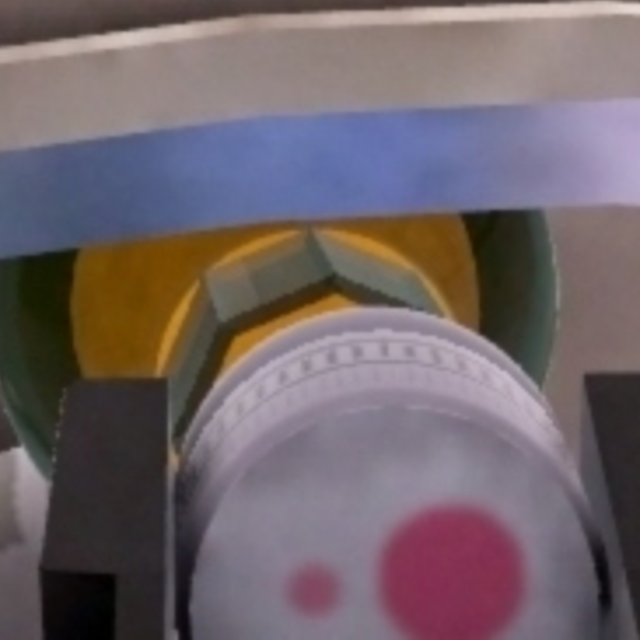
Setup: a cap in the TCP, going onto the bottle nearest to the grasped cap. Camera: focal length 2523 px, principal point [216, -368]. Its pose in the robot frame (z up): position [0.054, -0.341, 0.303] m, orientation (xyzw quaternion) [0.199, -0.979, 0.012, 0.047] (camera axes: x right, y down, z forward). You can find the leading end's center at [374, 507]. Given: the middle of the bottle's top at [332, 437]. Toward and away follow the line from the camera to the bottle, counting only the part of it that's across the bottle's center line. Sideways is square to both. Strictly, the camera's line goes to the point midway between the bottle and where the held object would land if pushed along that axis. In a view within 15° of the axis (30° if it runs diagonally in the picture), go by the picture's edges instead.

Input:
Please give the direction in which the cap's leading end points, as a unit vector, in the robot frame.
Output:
[-0.08, -0.05, -1.00]
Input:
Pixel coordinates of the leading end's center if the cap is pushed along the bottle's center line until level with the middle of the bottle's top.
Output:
[368, 494]
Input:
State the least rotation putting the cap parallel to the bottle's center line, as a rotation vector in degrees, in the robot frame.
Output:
[3, -4, 0]
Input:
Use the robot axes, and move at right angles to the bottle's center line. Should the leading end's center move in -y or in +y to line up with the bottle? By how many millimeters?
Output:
-y, 3 mm
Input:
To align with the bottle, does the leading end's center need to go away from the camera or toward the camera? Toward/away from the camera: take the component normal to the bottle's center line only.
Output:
Toward
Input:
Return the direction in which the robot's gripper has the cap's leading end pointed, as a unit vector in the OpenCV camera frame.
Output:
[-0.01, -0.01, 1.00]
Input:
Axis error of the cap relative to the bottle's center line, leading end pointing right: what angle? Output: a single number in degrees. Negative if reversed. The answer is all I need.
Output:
+5
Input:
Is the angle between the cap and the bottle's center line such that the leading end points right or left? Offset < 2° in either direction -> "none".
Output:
Right
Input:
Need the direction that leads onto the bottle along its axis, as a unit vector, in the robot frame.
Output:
[0.00, 0.00, -1.00]
